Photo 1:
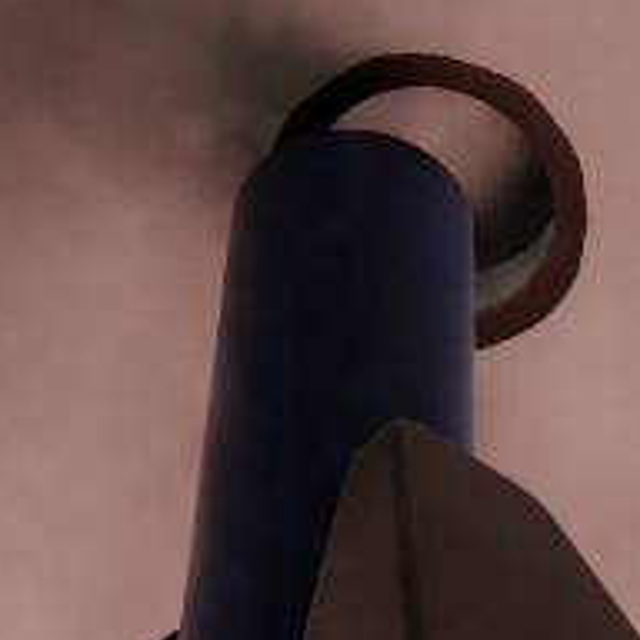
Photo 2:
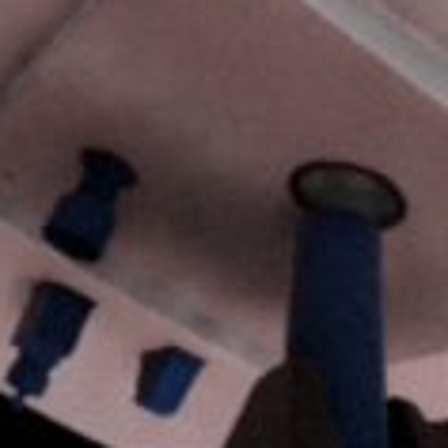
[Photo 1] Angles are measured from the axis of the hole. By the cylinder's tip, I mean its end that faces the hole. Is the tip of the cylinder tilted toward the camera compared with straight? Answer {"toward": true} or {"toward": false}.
{"toward": true}

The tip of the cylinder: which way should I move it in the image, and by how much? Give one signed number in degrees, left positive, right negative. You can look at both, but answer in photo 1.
-11°

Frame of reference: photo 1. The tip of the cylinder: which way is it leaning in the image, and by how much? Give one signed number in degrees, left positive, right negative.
11°

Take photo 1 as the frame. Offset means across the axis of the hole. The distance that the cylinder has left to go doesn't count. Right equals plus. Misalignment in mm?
-4.3 mm

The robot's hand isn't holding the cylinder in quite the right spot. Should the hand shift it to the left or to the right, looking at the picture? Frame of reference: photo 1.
It should shift it to the right.

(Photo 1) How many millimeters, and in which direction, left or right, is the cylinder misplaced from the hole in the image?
4.3 mm, left
